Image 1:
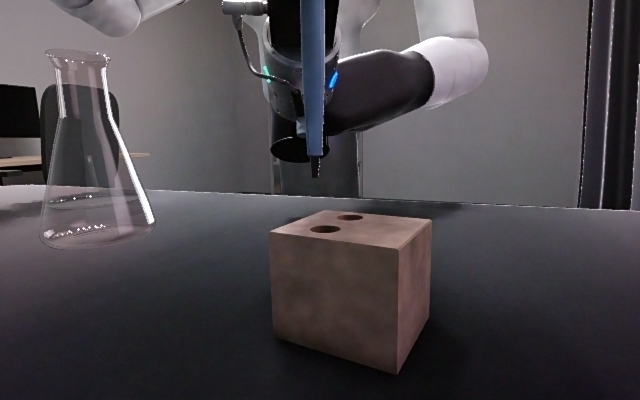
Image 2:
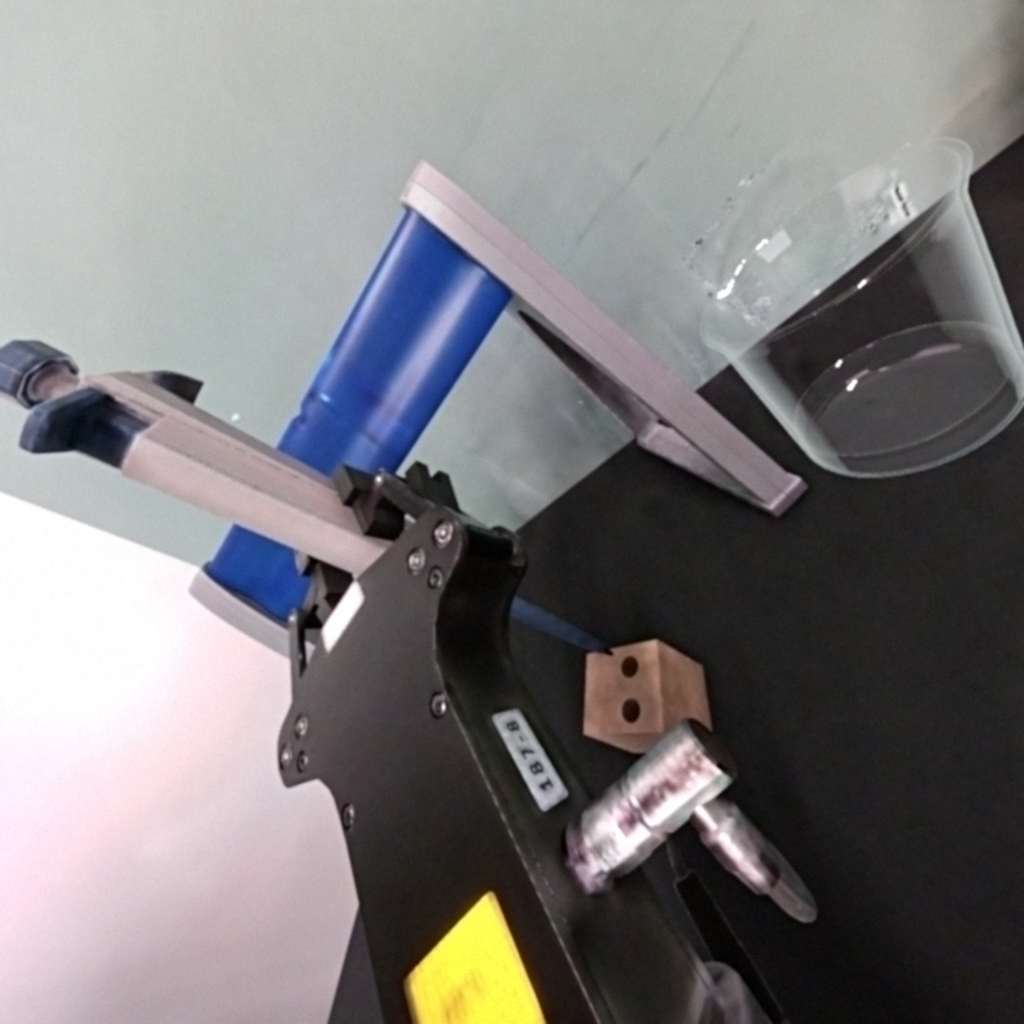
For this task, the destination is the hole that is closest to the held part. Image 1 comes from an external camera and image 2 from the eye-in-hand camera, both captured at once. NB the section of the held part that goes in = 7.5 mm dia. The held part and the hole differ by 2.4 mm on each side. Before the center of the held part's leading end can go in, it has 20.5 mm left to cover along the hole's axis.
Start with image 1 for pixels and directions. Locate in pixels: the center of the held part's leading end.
(315, 177)

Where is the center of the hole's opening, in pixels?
(325, 229)

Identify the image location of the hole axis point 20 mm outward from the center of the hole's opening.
(324, 179)

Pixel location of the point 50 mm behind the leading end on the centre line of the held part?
(312, 44)

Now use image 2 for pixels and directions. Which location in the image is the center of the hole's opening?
(629, 666)

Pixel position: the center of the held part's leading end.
(611, 653)

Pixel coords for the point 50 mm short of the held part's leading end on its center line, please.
(544, 620)

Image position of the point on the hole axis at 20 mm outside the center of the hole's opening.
(606, 654)

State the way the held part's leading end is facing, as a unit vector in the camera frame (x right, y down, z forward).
[0.78, 0.48, 0.40]

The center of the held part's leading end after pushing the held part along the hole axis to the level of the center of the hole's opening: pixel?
(635, 666)

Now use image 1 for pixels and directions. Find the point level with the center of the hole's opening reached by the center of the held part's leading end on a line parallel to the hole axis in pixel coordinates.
(316, 227)

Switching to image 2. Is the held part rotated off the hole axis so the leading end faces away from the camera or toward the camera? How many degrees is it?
Away, 0.7°

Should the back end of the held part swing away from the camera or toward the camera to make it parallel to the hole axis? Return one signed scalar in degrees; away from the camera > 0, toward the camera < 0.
+0.7

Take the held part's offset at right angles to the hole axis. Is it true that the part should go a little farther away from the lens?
Yes

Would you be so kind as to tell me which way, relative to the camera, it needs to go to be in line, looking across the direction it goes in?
Away from the camera

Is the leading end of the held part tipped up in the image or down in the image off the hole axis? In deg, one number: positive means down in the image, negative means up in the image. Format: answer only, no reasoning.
-1.0

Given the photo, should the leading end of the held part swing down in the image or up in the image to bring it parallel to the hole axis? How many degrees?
Down, 1.0°

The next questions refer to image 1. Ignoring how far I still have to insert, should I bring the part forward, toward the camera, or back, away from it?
I should bring it forward.

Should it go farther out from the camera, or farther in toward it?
Farther in toward the camera, 2.5 mm.

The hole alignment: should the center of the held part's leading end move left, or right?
Right

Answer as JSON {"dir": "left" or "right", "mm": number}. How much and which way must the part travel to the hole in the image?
{"dir": "right", "mm": 3.6}
